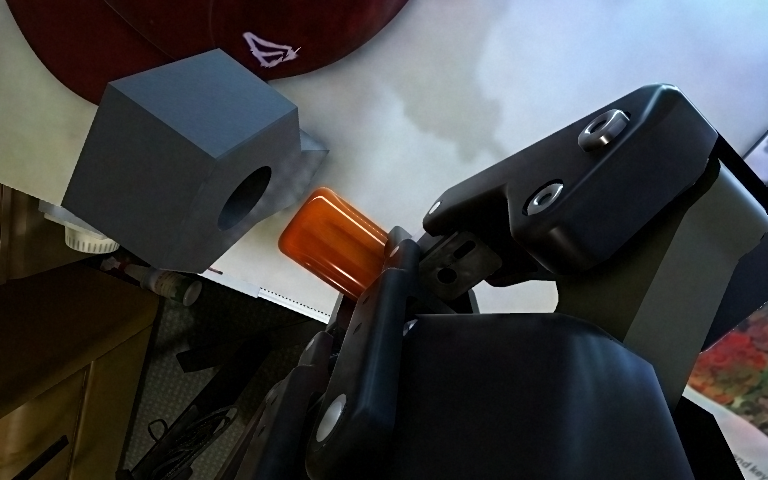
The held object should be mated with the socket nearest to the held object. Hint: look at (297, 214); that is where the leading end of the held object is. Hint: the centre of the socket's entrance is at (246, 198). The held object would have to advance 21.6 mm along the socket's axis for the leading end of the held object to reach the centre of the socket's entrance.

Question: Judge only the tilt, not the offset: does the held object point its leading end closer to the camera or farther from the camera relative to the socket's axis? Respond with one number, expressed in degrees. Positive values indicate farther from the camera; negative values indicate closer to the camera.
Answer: -7.1
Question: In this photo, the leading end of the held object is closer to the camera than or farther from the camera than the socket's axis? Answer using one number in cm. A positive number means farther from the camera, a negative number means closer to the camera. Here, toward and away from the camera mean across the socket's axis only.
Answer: -0.9
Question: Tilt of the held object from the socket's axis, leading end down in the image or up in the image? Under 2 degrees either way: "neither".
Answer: neither
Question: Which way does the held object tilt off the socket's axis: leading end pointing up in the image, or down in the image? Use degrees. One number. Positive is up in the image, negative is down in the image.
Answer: 0.2
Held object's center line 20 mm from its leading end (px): (339, 244)
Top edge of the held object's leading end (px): (319, 185)
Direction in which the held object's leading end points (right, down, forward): [-0.78, -0.59, -0.21]
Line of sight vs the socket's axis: 73.0 degrees
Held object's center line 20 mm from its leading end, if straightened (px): (339, 244)
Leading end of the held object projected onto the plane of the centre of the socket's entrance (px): (250, 180)
